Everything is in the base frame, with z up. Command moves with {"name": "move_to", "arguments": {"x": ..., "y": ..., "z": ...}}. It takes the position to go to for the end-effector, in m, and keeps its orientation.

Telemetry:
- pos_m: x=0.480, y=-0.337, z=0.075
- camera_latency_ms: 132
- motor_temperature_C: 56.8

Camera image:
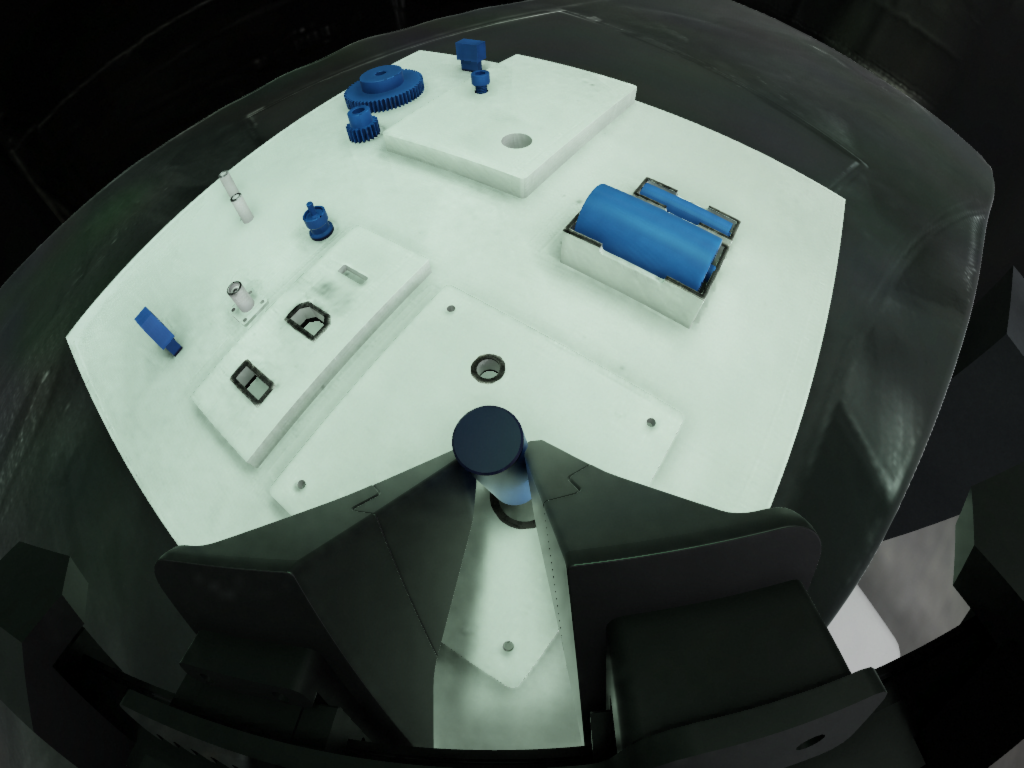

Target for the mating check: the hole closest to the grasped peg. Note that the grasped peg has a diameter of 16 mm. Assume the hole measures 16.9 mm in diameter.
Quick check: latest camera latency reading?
132 ms
